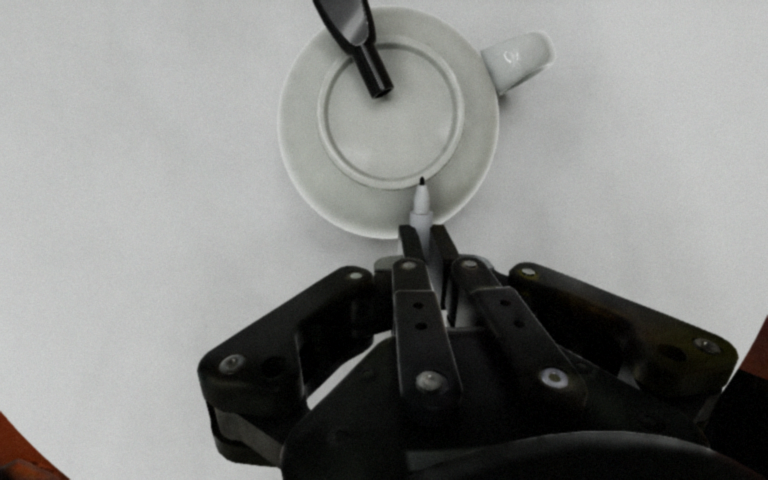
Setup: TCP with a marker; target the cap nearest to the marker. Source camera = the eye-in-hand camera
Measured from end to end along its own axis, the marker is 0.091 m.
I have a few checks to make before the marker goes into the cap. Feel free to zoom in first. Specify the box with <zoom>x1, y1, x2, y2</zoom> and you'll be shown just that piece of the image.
<zoom>310, 50, 540, 280</zoom>
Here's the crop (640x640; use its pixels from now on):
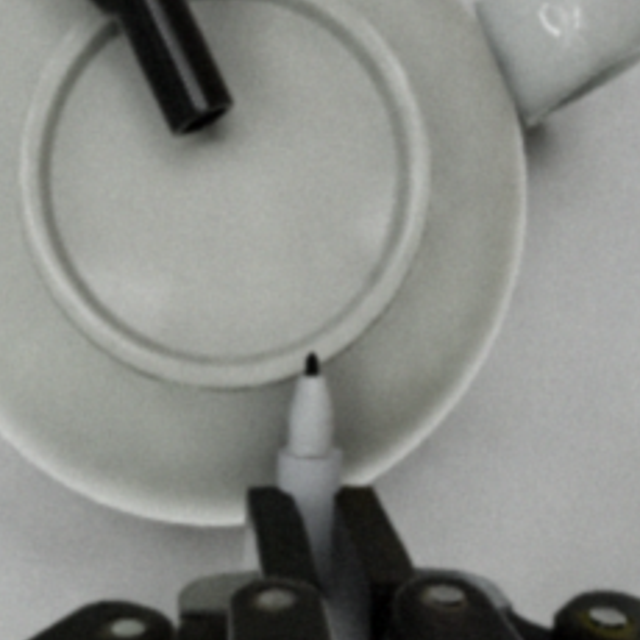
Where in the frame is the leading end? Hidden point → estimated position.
(312,349)
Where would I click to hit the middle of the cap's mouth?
(203,120)
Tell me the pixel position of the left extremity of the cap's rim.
(180,132)
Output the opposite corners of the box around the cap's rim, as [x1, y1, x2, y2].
[180, 107, 226, 133]
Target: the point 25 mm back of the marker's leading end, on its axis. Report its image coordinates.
(308,506)
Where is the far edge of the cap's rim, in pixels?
(206,125)
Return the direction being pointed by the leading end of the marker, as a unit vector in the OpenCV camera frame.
[0.00, -0.96, -0.29]
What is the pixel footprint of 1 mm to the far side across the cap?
1.5
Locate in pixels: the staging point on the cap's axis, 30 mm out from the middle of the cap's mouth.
(292,309)
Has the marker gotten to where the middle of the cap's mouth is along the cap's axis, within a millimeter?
No
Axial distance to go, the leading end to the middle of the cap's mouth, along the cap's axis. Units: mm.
36.7 mm
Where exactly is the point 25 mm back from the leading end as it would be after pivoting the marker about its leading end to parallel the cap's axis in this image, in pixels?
(380,495)
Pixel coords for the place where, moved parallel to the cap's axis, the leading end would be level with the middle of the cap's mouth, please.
(207,125)
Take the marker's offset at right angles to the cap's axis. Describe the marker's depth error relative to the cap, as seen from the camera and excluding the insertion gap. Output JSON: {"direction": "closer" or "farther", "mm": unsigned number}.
{"direction": "farther", "mm": 4.4}
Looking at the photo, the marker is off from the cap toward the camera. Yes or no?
No
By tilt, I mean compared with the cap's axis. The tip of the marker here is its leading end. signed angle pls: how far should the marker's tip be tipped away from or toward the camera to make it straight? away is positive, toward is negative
+6.9°
